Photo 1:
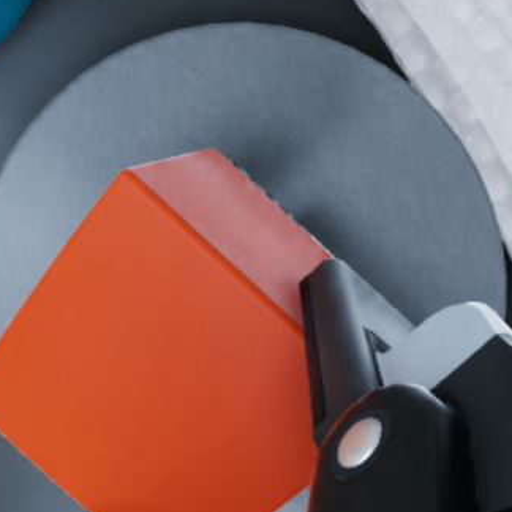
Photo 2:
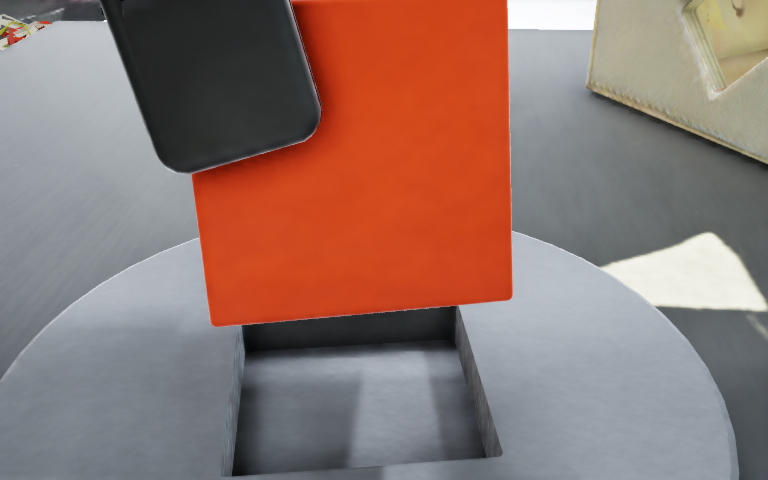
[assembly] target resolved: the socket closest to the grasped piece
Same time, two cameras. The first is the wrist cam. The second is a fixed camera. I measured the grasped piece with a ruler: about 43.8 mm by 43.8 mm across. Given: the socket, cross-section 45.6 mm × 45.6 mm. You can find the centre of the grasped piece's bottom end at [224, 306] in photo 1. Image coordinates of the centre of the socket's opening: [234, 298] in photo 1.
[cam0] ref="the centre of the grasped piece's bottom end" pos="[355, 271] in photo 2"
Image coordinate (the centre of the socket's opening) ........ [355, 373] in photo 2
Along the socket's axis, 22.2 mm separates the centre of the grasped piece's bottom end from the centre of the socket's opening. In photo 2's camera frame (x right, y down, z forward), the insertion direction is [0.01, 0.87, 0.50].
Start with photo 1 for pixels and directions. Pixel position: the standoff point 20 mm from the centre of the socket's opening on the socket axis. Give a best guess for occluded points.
[229, 307]

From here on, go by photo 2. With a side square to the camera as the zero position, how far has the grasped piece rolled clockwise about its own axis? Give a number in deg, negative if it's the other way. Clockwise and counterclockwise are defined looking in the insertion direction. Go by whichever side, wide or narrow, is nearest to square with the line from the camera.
-2

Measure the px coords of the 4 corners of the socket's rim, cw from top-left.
[240, 310], [456, 297], [504, 456], [218, 477]

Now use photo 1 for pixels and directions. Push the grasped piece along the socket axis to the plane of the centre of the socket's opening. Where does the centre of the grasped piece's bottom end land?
[231, 297]

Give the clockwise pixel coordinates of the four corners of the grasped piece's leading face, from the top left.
[213, 145], [386, 306], [235, 445], [81, 306]

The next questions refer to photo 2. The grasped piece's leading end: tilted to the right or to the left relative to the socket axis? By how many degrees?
Right, 2 degrees

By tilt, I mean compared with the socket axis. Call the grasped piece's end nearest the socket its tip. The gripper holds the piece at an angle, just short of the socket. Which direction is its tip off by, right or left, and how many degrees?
Right, 2 degrees

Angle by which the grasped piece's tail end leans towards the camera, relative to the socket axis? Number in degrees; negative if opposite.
-15

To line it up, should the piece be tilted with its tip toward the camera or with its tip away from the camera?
Tilt it 15° with its tip away from the camera.

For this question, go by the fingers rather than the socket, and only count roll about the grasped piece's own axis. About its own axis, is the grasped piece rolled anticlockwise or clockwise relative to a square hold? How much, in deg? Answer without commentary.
Anticlockwise, 1 degree

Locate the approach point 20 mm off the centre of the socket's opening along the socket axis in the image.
[351, 283]

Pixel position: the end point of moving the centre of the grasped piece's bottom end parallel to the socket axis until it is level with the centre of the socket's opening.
[358, 372]

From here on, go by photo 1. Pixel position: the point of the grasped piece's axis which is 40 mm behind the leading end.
[159, 397]

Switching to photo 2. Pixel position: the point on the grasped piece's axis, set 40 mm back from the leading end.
[337, 28]

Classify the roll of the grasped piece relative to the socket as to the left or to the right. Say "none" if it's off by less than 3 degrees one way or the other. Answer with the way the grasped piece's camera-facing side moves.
none

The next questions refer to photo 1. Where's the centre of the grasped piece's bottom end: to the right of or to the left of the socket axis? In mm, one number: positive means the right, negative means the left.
-0.7
